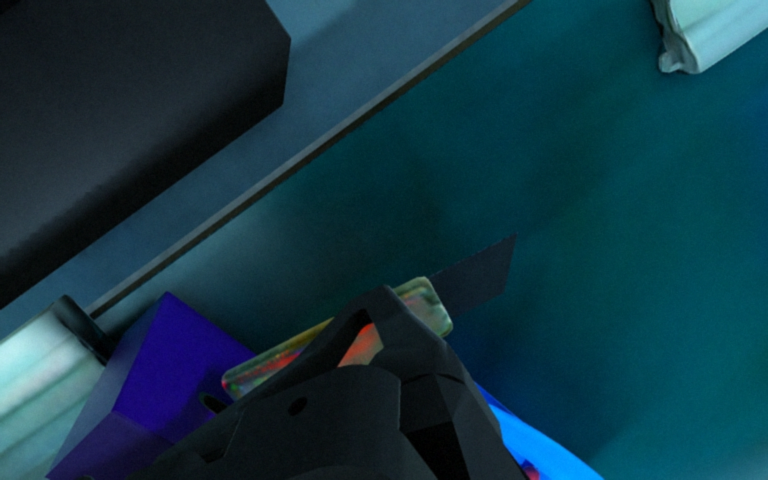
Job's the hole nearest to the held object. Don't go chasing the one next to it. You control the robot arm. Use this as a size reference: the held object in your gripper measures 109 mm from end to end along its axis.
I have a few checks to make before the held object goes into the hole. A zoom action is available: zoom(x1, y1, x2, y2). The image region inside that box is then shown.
zoom(140, 90, 530, 480)
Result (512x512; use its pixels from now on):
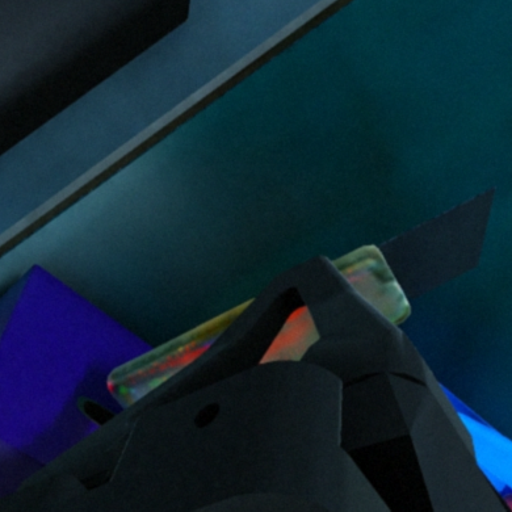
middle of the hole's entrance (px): x=122, y=429
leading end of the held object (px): x=130, y=408
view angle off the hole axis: 61°
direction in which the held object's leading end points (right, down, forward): [-0.89, 0.46, 0.10]
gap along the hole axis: 5 mm
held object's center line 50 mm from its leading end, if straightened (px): x=266, y=276
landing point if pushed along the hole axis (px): x=117, y=421

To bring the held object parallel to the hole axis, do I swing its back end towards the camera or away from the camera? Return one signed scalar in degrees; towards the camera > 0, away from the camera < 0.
-3

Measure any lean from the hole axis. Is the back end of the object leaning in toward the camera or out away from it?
toward

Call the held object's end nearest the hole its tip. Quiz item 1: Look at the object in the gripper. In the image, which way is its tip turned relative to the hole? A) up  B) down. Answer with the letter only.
A

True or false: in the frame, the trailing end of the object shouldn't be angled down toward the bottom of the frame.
True

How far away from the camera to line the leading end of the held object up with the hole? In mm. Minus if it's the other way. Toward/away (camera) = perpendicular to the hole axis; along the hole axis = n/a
-1

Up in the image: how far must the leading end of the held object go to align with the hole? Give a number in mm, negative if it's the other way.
-3

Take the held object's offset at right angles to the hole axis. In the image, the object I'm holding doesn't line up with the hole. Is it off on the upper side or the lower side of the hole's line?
upper
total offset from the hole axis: 3 mm
